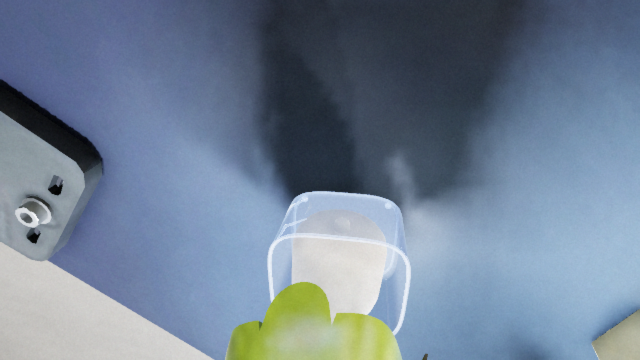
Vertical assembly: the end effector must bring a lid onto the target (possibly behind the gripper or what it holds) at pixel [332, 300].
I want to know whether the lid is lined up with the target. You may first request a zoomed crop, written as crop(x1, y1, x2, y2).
crop(210, 190, 380, 360)
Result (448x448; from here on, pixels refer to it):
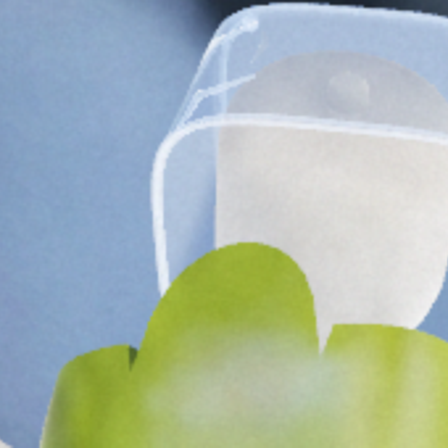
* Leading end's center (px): (303, 369)
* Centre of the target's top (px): (322, 290)
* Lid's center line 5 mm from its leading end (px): (300, 413)
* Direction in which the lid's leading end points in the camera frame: [0.08, -0.61, 0.79]
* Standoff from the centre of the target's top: 13.6 mm
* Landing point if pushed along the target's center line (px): (318, 275)
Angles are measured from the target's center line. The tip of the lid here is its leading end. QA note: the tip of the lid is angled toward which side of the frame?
Left
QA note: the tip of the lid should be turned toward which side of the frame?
Right
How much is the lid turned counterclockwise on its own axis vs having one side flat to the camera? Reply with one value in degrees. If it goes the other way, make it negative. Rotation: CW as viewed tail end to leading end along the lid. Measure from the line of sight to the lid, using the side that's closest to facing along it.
18
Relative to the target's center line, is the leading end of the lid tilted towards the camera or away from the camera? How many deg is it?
Towards, 8°
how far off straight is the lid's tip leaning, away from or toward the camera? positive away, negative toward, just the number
-8°
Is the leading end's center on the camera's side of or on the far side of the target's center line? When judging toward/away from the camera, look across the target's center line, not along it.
Camera's side
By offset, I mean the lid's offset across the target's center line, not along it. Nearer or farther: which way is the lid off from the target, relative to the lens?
Nearer
